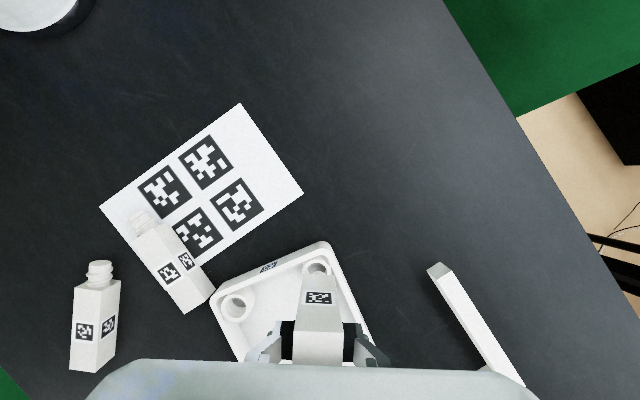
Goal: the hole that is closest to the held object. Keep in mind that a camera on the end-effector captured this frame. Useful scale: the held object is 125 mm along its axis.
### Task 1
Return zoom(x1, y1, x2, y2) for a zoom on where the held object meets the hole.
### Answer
zoom(270, 240, 370, 340)
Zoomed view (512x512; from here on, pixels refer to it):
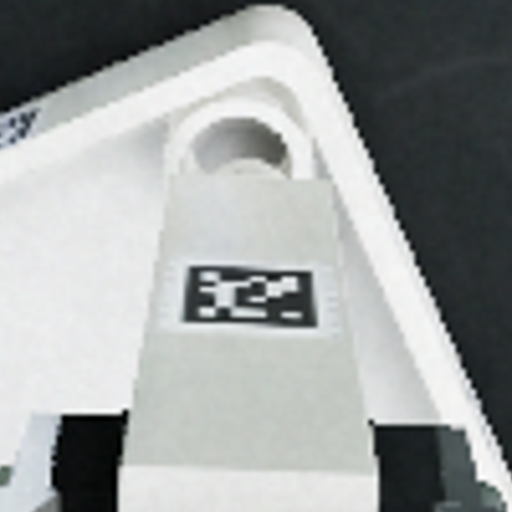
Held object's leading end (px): [246, 204]
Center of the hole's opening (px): [238, 170]
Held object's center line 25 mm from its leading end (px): [246, 252]
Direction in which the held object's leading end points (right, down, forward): [0.00, -0.06, 1.00]
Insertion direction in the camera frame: [0.00, -0.11, 0.99]
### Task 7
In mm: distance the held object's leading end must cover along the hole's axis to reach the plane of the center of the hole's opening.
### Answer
Can't tell exactly from this far: about 0 to 31 mm. A closer look would help.
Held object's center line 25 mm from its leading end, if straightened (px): [246, 257]
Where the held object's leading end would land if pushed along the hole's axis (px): [247, 184]
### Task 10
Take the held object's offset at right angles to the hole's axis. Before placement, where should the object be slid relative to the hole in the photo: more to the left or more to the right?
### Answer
It should be slid more to the left.
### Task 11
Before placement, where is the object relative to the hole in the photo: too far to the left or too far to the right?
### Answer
It's too far to the right.
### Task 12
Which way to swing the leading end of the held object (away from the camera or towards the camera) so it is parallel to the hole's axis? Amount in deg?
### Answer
3° towards
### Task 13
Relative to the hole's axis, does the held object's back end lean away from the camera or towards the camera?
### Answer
Towards
